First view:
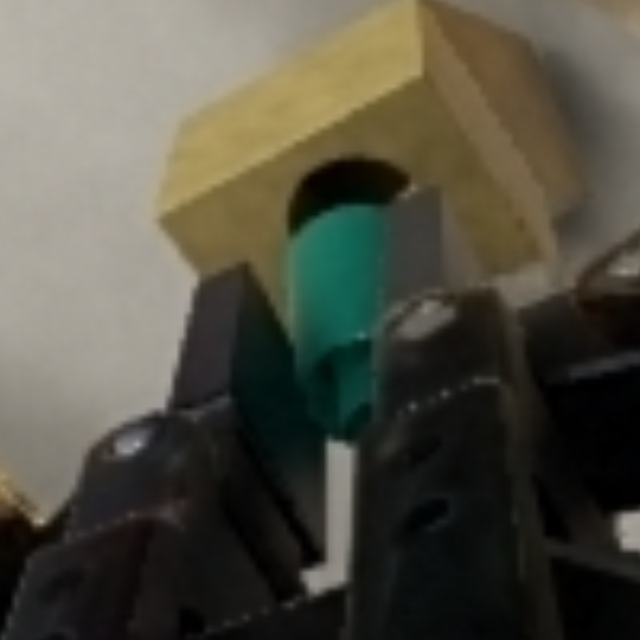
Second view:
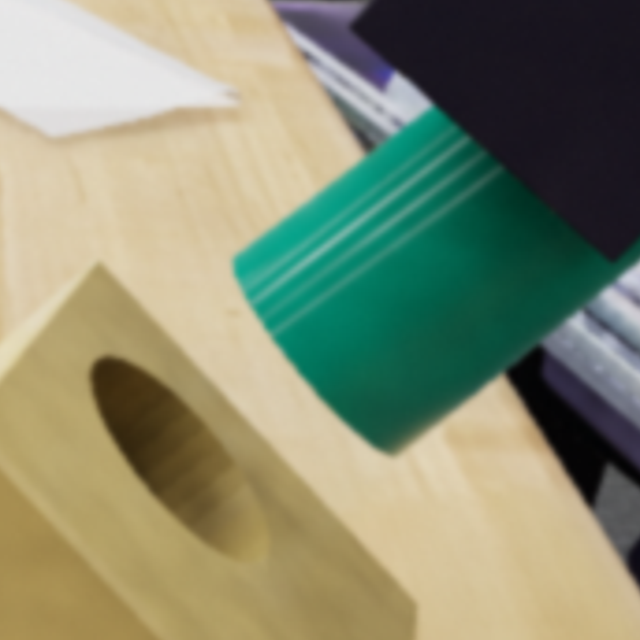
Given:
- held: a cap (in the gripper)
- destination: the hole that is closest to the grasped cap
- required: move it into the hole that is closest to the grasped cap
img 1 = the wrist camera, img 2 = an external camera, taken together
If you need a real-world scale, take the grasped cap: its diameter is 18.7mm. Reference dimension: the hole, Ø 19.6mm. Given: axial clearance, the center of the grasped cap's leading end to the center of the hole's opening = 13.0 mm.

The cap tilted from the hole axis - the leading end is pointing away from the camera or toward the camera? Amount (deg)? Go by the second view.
toward, 4 degrees
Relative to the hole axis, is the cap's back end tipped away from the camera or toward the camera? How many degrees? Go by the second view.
away, 4 degrees
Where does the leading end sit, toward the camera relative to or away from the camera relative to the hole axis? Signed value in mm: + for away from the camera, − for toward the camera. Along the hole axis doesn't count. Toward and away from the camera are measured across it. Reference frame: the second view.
-0.1
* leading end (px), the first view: (357, 267)
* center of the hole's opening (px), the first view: (357, 219)
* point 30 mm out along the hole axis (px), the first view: (356, 332)
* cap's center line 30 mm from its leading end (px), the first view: (373, 393)
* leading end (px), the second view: (315, 355)
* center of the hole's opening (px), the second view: (181, 457)
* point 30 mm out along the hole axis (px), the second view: (498, 200)
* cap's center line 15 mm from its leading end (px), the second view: (482, 225)
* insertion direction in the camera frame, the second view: [-0.69, 0.62, 0.38]
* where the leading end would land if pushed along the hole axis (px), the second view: (184, 461)
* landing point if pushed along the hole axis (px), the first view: (357, 222)
